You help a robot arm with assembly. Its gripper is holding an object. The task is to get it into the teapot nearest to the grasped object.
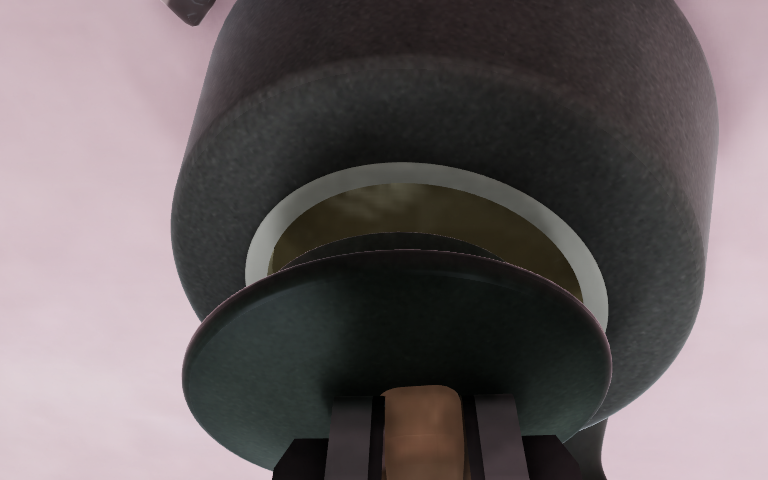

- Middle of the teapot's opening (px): (421, 309)
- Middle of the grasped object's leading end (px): (394, 321)
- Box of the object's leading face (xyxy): [254, 230, 534, 393]
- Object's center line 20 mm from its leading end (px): (399, 442)
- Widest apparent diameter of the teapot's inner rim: 318 px
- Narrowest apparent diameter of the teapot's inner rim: 219 px
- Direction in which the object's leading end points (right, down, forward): [-0.02, -0.76, 0.65]
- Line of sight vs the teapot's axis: 46.6°
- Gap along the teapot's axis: 7 mm
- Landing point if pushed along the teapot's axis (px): (401, 288)
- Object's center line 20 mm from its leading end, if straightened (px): (371, 430)

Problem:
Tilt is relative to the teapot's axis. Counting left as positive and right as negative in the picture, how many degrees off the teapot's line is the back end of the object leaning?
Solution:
-11.6°

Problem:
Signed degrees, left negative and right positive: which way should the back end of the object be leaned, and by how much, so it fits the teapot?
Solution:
-11.6°

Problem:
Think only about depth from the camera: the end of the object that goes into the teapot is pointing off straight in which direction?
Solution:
Toward the camera

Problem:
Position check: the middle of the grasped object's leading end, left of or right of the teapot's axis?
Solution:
Left

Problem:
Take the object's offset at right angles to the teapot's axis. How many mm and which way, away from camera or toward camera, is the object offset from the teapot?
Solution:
4 mm toward the camera.

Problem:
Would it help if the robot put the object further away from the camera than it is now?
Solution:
Yes
